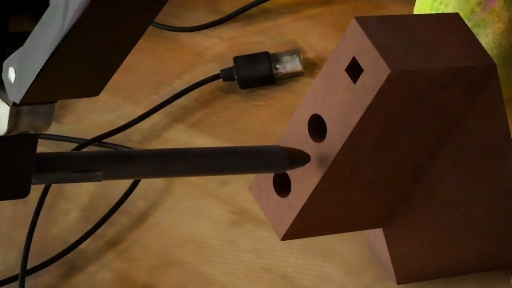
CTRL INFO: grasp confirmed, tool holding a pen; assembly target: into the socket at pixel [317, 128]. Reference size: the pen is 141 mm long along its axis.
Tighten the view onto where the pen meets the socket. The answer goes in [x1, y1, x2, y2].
[220, 90, 360, 230]
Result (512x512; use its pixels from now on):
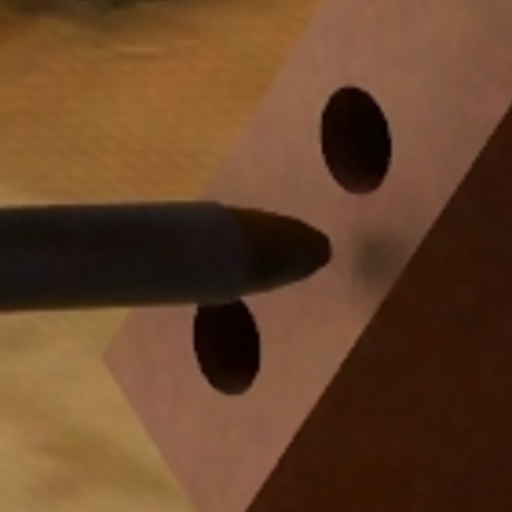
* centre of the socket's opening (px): (355, 140)
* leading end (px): (324, 248)
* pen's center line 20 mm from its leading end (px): (152, 255)
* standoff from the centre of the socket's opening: 2.9 mm
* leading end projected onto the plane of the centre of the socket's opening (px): (347, 246)
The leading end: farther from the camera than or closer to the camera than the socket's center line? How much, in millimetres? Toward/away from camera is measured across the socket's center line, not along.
2.6 mm farther
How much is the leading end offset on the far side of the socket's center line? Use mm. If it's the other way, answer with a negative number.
2.6
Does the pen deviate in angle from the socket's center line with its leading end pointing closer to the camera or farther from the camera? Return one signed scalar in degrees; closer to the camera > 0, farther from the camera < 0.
3
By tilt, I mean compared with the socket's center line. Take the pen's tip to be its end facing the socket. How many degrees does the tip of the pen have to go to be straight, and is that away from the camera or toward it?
3°, away from the camera
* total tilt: 4°
